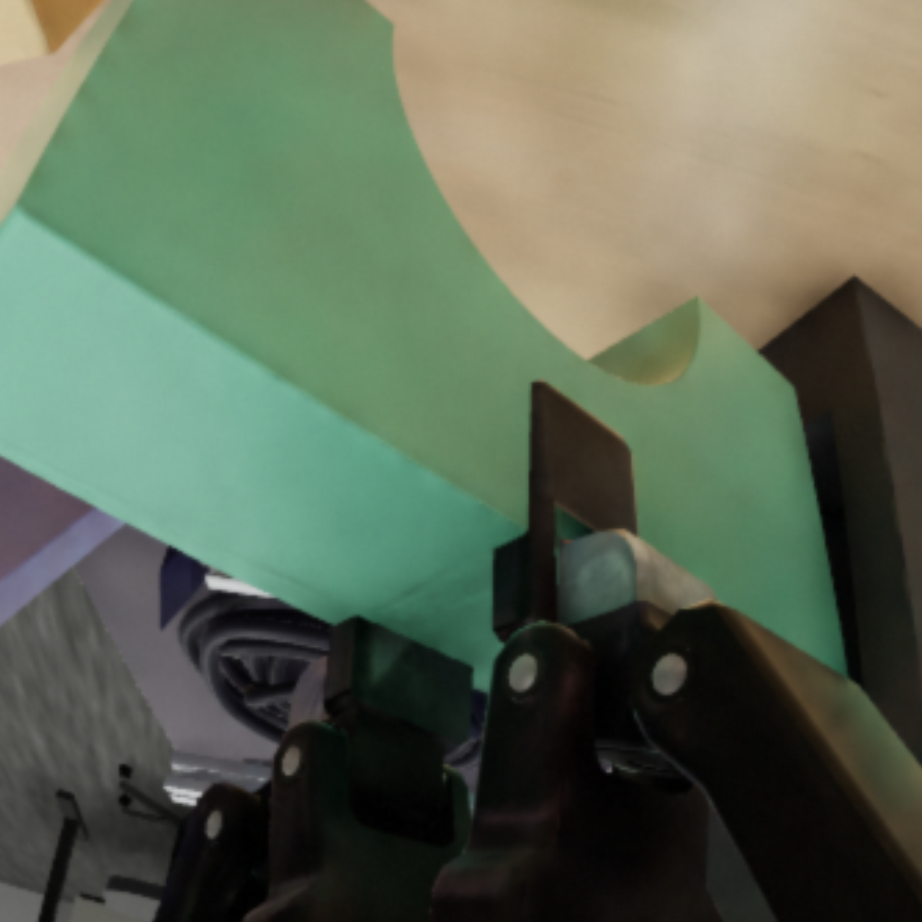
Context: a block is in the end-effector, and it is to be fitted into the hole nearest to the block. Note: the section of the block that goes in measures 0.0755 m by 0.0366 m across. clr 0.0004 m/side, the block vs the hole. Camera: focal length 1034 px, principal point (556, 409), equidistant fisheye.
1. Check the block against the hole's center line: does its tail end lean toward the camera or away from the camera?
toward

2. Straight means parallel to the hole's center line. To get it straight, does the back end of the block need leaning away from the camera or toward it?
Away from the camera

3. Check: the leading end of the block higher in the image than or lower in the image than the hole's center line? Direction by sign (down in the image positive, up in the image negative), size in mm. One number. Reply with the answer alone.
-0.3

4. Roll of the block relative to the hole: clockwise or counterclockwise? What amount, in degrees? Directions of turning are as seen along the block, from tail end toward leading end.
1° counterclockwise

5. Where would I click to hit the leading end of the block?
(746, 571)

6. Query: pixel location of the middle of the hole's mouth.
(780, 590)

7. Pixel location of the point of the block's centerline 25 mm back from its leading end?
(674, 522)

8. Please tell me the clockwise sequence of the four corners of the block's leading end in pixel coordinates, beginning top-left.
(659, 456), (796, 387), (857, 719), (686, 773)

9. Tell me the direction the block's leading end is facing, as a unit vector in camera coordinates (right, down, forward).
[0.66, 0.47, 0.59]

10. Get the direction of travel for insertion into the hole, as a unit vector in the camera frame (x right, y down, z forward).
[0.80, 0.45, 0.39]

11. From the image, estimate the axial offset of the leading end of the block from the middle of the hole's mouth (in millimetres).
10.0

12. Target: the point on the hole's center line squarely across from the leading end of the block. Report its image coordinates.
(746, 572)

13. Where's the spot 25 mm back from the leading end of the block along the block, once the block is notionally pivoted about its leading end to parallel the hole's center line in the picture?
(652, 521)

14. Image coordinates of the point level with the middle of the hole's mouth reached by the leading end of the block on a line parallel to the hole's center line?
(781, 589)
